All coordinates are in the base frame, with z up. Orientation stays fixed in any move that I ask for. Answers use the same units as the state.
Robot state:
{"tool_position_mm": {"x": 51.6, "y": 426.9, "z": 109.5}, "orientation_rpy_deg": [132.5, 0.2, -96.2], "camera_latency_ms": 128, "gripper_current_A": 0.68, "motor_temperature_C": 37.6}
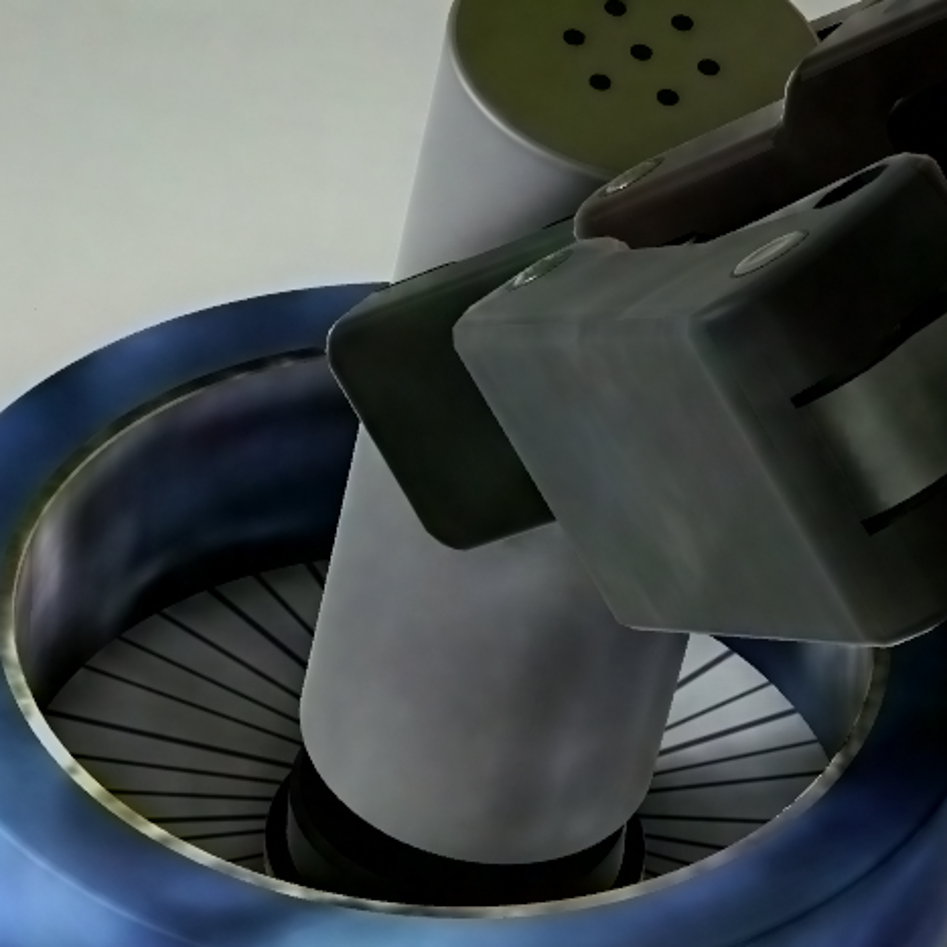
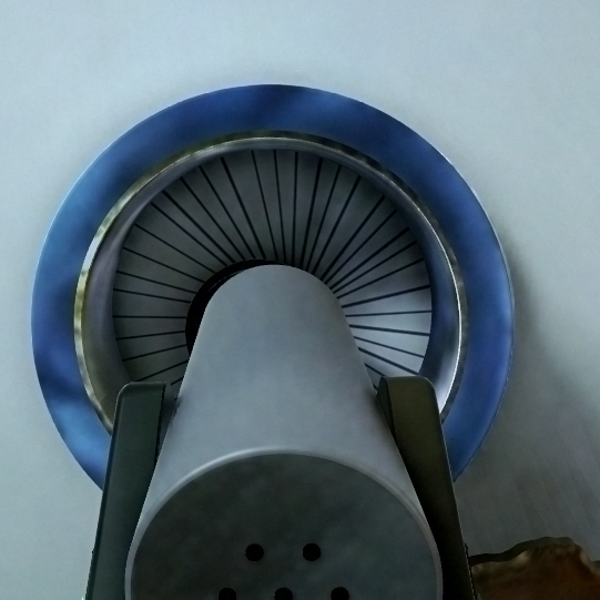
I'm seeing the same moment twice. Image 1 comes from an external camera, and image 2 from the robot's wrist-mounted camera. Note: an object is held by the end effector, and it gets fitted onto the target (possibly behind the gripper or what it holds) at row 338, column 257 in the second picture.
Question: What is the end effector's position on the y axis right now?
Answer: 426.9 mm

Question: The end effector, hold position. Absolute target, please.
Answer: {"x": 51.6, "y": 426.9, "z": 109.5}
